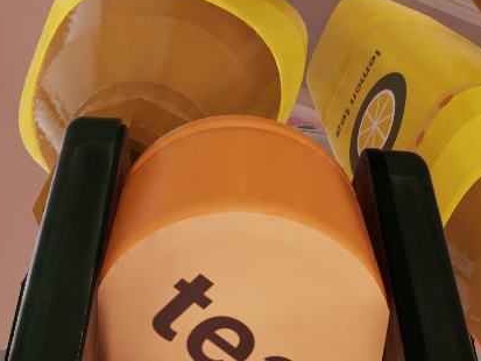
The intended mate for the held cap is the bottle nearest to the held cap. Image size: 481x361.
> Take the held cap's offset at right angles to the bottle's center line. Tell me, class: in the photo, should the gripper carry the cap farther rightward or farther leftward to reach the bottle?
It should carry it farther leftward.
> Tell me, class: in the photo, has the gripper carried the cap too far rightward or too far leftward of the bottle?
It has carried it too far rightward.
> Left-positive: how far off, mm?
-16 mm
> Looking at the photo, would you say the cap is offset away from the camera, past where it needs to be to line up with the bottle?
No
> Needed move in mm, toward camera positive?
-7 mm
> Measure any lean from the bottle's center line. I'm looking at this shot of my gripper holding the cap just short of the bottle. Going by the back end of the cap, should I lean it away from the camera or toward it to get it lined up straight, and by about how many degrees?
Toward the camera, 4.8°
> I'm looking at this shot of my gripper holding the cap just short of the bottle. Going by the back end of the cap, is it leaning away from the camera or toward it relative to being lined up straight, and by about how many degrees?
Away from the camera, 4.8°
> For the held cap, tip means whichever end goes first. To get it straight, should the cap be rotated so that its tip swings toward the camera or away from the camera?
Away from the camera
